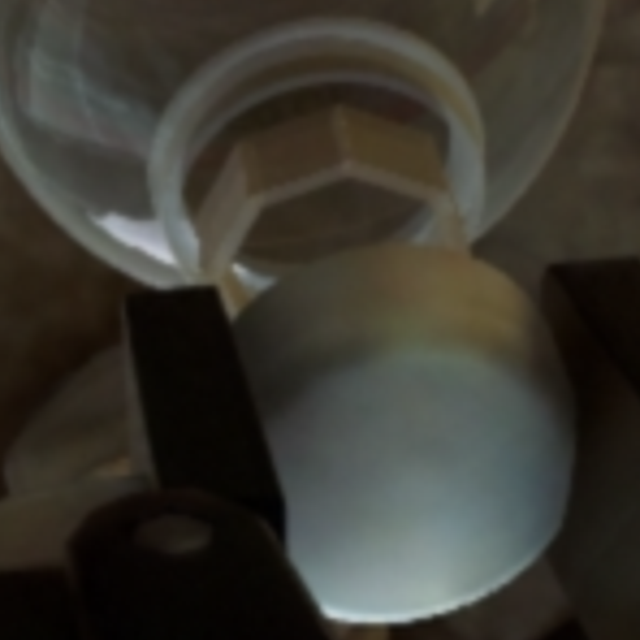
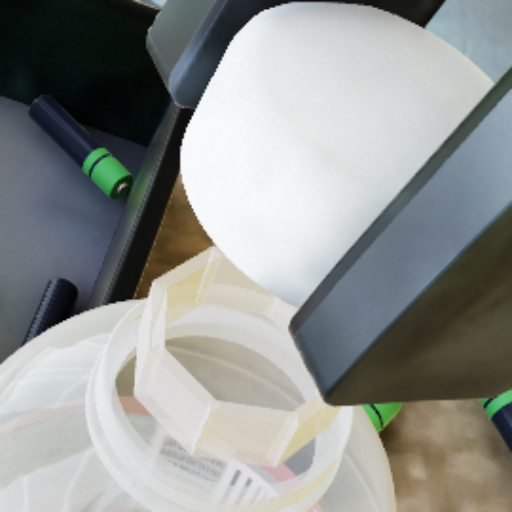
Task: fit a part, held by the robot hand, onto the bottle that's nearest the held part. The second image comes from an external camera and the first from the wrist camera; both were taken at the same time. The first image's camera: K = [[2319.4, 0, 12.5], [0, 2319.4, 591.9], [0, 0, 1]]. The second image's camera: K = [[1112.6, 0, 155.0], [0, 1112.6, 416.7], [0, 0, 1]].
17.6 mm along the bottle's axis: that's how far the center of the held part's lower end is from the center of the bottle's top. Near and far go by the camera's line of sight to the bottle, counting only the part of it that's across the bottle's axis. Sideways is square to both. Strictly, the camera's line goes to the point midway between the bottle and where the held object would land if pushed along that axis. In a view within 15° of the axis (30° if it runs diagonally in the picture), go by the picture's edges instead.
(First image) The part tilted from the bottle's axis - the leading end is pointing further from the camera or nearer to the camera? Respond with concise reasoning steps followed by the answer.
If it were straight, the part would be seen about 42° from end-on
It's seen about 35° from end-on
Its rear end leans 42 - 35 = 7° nearer to the camera, so its leading end points further from the camera
Answer: Further
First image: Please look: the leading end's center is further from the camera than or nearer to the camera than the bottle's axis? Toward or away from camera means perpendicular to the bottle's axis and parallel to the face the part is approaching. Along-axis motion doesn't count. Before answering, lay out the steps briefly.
The first image: leading end at [376, 402], bottle at [339, 274]
The second image: leading end at [331, 203], bottle at [253, 331]
Let g be the gap along the axis, d the offset away from the first image's camera, and s the offset to the right in the first image
s ≈ 0.7 mm
In the first image it looks 9.7 mm out along the axis: 0.63 g + 0.78 d = 9.7
In the second image it looks 12.3 mm out along the axis: 0.65 g - 0.63 d - 0.42 s = 12.3
Solving: g = 17.6 mm, d = -1.8 mm
Answer: Nearer
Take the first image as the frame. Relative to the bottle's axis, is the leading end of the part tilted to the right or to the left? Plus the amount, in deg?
Left, 3°
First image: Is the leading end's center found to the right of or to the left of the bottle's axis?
Right
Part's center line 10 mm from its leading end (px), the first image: [401, 480]
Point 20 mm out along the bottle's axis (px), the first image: [375, 442]
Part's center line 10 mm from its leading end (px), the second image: [390, 112]
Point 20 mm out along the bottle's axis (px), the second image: [320, 183]
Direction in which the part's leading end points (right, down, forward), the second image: [-0.32, 0.54, 0.78]
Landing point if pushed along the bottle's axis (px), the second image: [271, 330]
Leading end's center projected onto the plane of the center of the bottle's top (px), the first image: [344, 256]
